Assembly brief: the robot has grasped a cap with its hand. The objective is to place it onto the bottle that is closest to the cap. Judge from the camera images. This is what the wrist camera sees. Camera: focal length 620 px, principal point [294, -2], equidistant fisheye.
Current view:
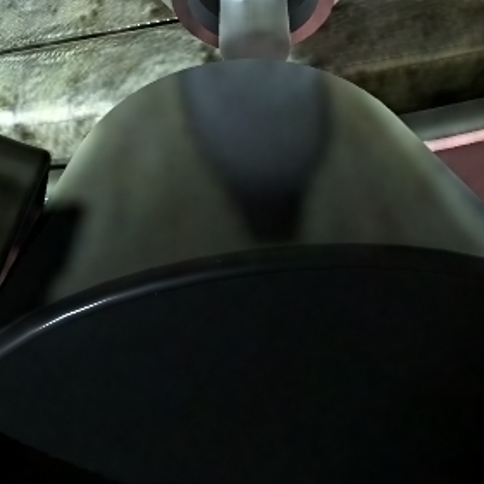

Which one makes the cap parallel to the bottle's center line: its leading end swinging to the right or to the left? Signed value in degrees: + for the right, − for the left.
3
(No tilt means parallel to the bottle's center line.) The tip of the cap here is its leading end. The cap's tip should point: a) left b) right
b
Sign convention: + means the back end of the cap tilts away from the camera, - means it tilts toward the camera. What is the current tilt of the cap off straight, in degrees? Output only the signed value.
-37
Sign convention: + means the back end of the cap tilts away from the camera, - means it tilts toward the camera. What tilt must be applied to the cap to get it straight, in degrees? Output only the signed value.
+37
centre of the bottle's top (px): [255, 55]
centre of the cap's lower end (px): [250, 250]
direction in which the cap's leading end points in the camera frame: [-0.13, -0.10, 0.99]
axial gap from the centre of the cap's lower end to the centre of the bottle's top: 34.6 mm
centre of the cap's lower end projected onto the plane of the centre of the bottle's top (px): [244, 54]
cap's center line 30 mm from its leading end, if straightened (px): [263, 478]
